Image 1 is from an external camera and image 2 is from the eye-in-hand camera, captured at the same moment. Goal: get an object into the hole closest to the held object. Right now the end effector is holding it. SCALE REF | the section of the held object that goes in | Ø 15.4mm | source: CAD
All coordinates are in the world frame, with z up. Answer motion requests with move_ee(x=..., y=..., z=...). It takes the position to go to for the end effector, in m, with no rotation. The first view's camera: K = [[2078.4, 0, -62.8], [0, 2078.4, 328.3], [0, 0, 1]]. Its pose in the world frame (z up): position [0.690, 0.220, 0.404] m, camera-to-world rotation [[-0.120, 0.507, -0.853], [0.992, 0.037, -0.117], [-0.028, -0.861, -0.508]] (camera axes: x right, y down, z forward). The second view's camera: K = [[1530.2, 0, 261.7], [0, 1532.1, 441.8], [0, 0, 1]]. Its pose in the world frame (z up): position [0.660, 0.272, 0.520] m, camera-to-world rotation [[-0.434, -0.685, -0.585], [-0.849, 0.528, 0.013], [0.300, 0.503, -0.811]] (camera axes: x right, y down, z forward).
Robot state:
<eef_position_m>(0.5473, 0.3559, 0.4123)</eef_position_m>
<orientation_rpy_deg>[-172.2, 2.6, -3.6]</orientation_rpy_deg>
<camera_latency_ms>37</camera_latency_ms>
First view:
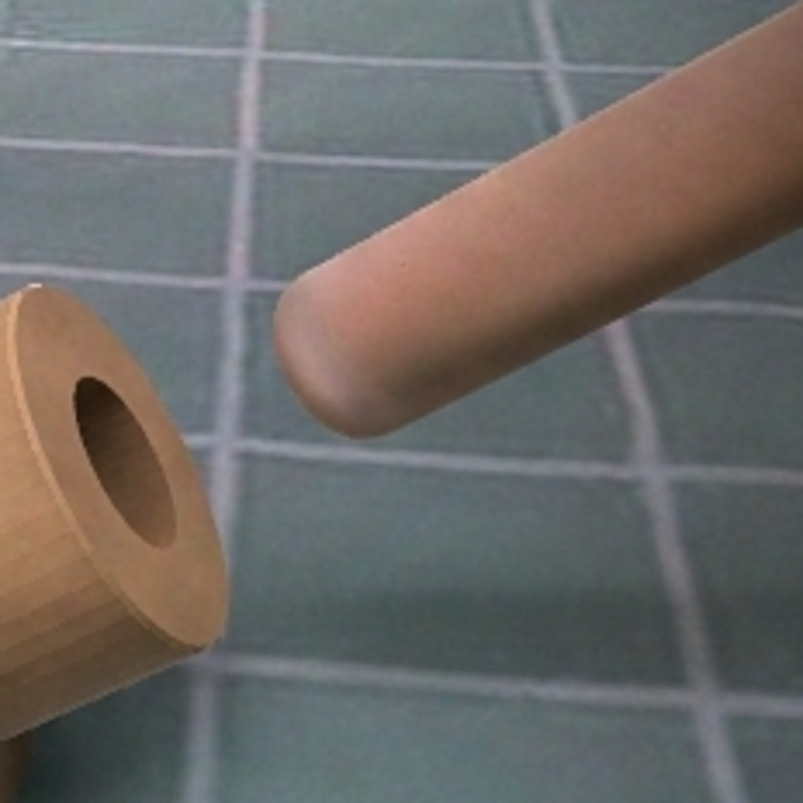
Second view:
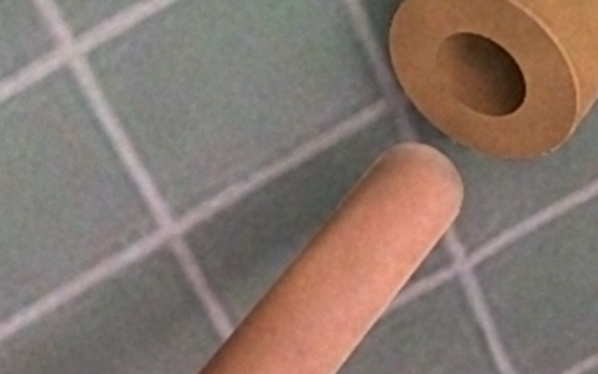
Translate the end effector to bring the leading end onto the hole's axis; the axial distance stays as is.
move_ee(x=0.5546, y=0.3536, z=0.4158)

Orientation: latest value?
[-172.2, 2.6, -3.6]

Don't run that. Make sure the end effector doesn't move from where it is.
move_ee(x=0.5473, y=0.3559, z=0.4123)
